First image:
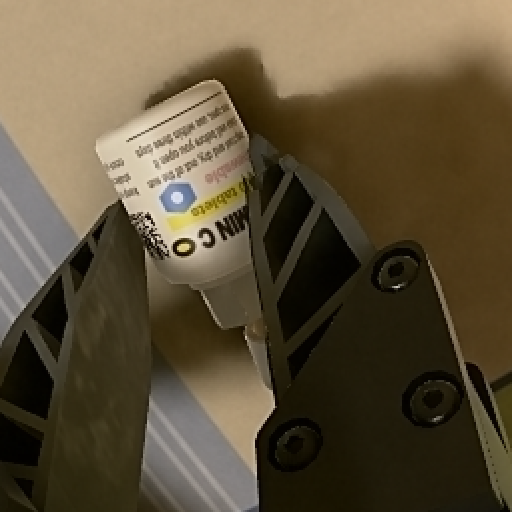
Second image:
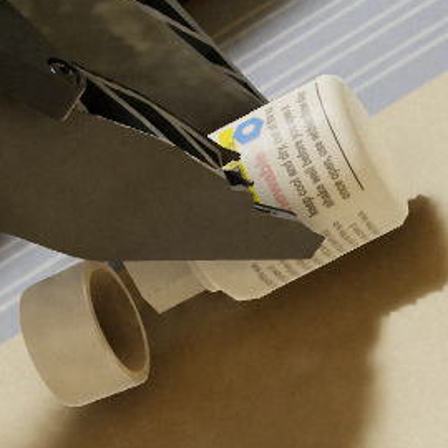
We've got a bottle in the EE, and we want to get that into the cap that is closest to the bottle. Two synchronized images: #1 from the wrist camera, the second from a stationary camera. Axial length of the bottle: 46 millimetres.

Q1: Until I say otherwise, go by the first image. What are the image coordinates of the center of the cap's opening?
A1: [295, 315]

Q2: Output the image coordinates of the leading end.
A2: [254, 306]

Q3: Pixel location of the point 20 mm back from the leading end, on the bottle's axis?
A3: [211, 221]

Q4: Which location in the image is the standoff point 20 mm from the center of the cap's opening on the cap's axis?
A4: [267, 228]

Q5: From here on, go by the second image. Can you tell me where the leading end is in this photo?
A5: [137, 266]

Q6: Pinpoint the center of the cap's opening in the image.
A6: [117, 319]

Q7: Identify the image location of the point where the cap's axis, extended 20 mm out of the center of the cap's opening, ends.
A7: [221, 276]

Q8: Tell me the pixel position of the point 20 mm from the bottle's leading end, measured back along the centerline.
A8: [240, 213]

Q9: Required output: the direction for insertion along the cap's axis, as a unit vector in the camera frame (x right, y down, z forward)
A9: [-0.88, 0.37, 0.31]

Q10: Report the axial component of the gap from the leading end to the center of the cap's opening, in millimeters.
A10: 5.7

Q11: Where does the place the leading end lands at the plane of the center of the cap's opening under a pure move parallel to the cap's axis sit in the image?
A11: [108, 278]

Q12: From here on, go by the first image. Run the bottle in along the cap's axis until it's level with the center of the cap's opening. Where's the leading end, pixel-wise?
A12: [262, 330]

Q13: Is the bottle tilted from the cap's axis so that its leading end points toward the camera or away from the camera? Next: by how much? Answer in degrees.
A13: 1° toward

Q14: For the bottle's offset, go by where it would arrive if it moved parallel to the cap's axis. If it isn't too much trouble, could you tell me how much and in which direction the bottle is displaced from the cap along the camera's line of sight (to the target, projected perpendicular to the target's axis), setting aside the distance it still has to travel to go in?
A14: 2.3 mm toward the camera

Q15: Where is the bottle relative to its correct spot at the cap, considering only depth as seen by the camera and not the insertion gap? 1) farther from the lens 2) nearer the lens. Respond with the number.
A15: 2

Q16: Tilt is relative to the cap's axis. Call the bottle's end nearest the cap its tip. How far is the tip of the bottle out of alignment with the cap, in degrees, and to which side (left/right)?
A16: 8 degrees, right
